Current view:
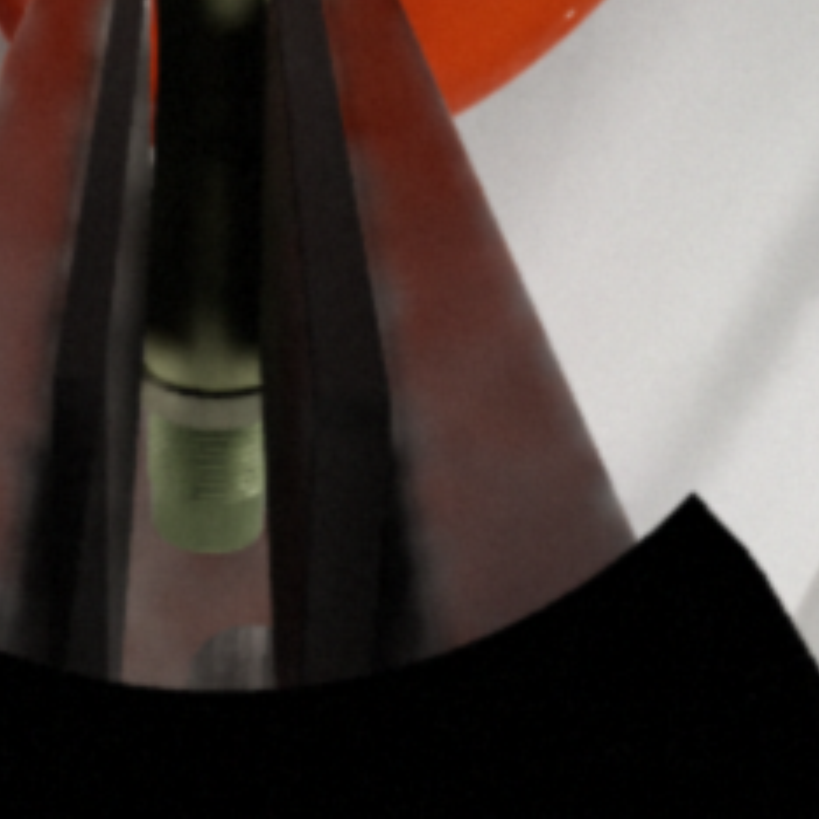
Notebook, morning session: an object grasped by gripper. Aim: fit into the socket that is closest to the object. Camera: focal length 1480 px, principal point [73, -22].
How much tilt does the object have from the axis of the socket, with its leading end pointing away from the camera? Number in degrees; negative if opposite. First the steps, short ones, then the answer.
Leading end at [207, 526]
30 mm back along its center line: [215, 137]
If it were straight, that would be at [226, 201]
The difference has a component of 84.1 px further from the camera
At about 8.37 px/mm, that's 84.1 / 8.37 = 10.0 mm
Its tail end leans asin(10.0 / 30) = 19° that way, so its leading end points nearer to the camera
So: -19
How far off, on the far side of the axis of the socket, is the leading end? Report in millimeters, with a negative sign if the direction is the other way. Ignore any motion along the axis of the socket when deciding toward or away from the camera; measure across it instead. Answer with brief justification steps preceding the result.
Leading end at [207, 526], socket at [258, 685]
Gap along the axis ≈ 21.1 mm
Pushed straight in, it lands at [196, 709]
Its miss has a component of 31.8 px nearer to the camera
Scale that way ≈ 10.77 px/mm
Offset = 31.8 / 10.77 = 3.0 mm
So: -3.0
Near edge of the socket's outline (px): [255, 751]
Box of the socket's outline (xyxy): [187, 624, 330, 752]
